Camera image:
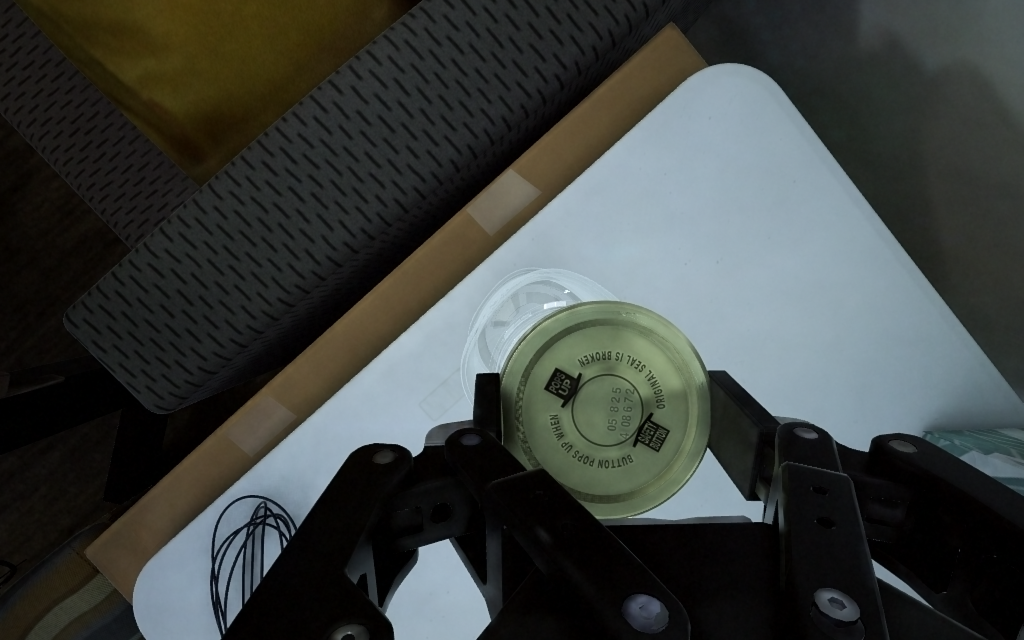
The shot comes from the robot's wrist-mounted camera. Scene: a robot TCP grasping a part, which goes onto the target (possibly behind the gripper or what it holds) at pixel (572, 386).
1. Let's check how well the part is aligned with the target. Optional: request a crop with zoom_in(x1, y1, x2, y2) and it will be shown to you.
zoom_in(460, 210, 800, 550)
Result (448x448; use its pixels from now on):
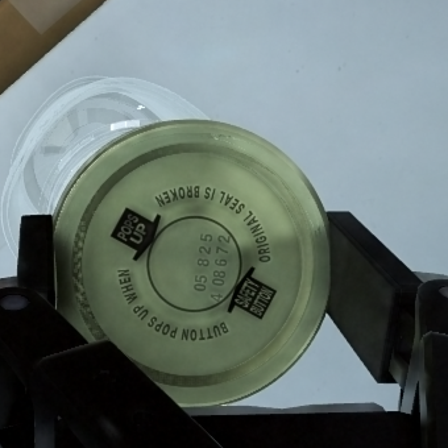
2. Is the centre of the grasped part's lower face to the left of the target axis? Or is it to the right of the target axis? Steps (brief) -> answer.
Leading end at [183, 257], target at [147, 232]
Gap along the axis ≈ 34.8 mm
Pushed straight on, it lands at [158, 226]
Its miss has a component of 10.3 px to the right
Scale that way ≈ 3.43 px/mm
Offset = 10.3 / 3.43 = 3.0 mm
So: right
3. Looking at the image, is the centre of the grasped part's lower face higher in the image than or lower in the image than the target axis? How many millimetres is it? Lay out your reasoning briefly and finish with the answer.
Leading end at [183, 257], target at [147, 232]
Gap along the axis ≈ 34.8 mm
Pushed straight on, it lands at [158, 226]
Its miss has a component of 6.2 px toward the top of the picture
Scale that way ≈ 3.4 px/mm
Offset = 6.2 / 3.4 = 1.8 mm
So: higher, 1.8 mm
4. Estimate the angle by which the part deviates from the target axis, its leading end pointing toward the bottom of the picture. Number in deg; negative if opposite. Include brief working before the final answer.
Leading end at [183, 257]
10 mm back along its center line: [192, 264]
If it were straight, that would be at [192, 268]
The difference has a component of 4.1 px toward the top of the picture
At about 4.34 px/mm, that's 4.1 / 4.34 = 0.9 mm
Its tail end leans asin(0.9 / 10) = 5° that way, so its leading end points toward the bottom of the picture
So: 5
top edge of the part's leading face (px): [182, 119]
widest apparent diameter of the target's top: 202 px
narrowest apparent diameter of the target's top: 195 px
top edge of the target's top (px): [148, 131]
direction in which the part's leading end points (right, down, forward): [-0.05, 0.00, 1.00]
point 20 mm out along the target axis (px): [159, 249]
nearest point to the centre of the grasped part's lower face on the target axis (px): [170, 264]
